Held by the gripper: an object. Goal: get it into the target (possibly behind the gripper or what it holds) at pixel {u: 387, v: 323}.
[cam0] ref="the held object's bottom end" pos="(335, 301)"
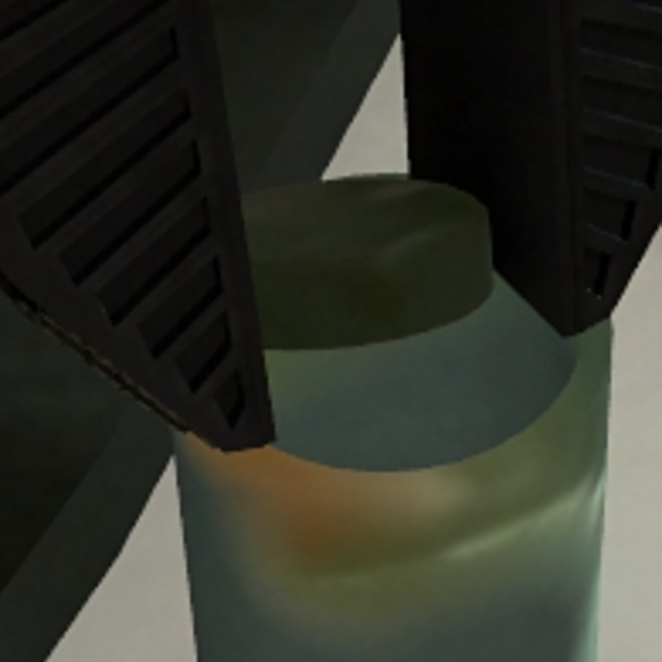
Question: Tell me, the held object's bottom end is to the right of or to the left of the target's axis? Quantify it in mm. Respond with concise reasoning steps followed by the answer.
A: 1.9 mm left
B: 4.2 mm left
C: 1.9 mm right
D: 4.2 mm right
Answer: Lower end at (335, 301), target at (387, 323)
Gap along the axis ≈ 7.2 mm
Pushed straight in, it lands at (338, 361)
Its miss has a component of 50.6 px to the left
Scale that way ≈ 11.97 px/mm
Offset = 50.6 / 11.97 = 4.2 mm
Answer: B
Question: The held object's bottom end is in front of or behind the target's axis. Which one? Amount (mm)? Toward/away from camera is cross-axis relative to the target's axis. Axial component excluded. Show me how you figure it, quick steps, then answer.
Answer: Lower end at (335, 301), target at (387, 323)
Gap along the axis ≈ 7.2 mm
Pushed straight in, it lands at (338, 361)
Its miss has a component of 35.9 px toward the viewer
Scale that way ≈ 8.69 px/mm
Offset = 35.9 / 8.69 = 4.1 mm
Answer: in front, 4.1 mm
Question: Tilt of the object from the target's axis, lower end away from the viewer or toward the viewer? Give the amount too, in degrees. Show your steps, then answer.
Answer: If it were straight, the object would be seen about 44° from end-on
It's seen about 73° from end-on
Its tail end leans 73 - 44 = 29° away from the viewer, so its lower end points toward the viewer
Answer: toward, 29 degrees
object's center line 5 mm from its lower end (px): (329, 242)
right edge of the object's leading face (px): (494, 286)
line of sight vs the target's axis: 44 degrees
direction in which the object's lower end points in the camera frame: [0.09, 0.96, 0.27]
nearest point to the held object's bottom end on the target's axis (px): (385, 263)
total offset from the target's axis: 5.9 mm
